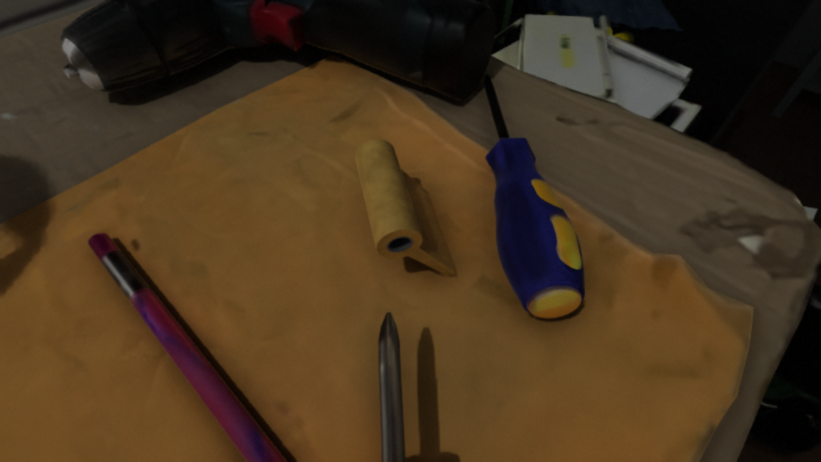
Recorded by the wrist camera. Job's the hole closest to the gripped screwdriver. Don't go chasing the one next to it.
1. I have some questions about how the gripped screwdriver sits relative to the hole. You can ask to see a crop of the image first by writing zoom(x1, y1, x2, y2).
zoom(240, 212, 490, 462)
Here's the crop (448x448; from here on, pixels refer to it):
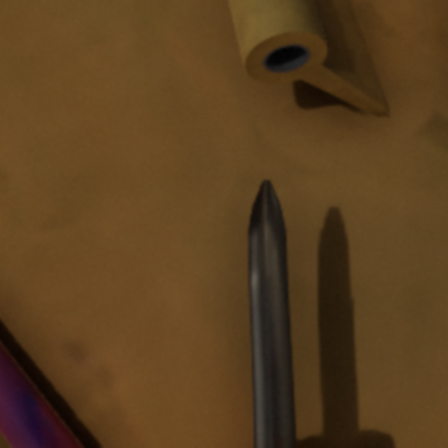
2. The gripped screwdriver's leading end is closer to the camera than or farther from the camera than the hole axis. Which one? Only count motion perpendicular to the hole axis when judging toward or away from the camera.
closer
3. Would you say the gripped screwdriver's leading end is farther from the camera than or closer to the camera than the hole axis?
closer
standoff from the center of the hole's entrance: 25.9 mm
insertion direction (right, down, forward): [-0.23, -0.76, 0.61]
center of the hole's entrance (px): (286, 58)
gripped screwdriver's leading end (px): (266, 180)
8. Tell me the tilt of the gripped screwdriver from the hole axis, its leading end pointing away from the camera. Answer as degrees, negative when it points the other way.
-7
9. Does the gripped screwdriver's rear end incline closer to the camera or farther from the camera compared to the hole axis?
farther
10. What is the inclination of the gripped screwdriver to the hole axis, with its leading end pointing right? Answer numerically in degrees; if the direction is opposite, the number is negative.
12
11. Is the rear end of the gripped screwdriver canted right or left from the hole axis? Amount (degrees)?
left, 12°
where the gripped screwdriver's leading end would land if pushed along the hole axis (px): (237, 52)
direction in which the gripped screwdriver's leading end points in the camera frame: [-0.04, -0.86, 0.51]
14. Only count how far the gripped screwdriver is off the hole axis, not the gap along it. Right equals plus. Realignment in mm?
8.3 mm
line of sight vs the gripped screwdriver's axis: 70°
